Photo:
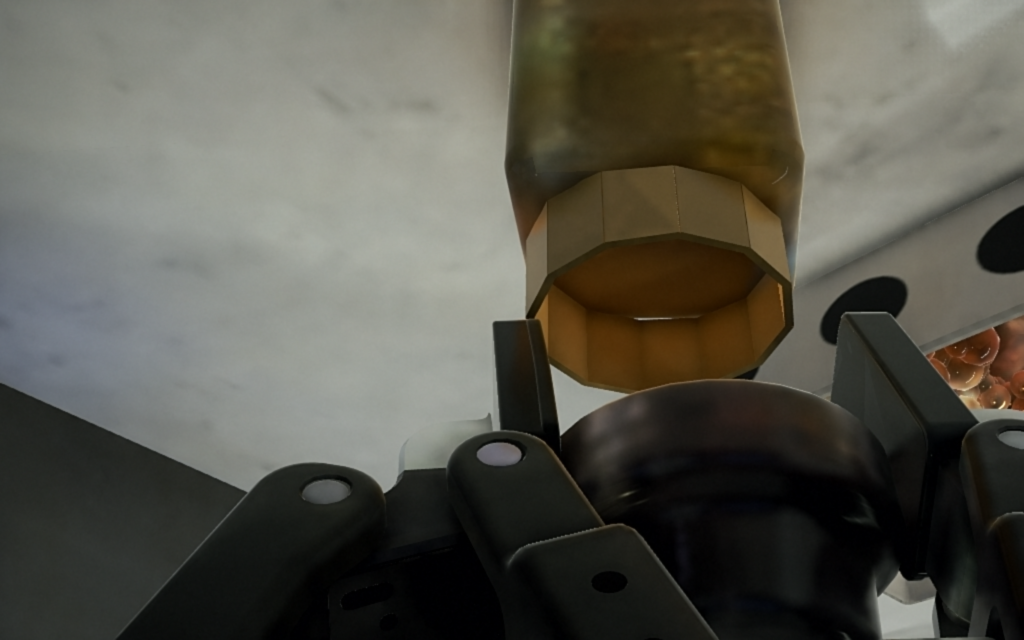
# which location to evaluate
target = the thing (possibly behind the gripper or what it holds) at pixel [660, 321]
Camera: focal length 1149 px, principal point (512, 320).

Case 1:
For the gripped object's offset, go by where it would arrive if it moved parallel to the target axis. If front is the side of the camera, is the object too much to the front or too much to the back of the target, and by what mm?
Too much to the back, 4 mm.

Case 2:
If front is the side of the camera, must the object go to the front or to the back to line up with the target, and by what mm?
To the front, 4 mm.

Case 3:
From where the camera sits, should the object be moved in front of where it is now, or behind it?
in front

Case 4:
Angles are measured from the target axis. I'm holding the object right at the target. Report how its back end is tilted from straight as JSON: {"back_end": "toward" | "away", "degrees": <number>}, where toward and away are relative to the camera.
{"back_end": "toward", "degrees": 7.0}

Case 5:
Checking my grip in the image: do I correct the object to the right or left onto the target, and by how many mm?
Left, 5 mm
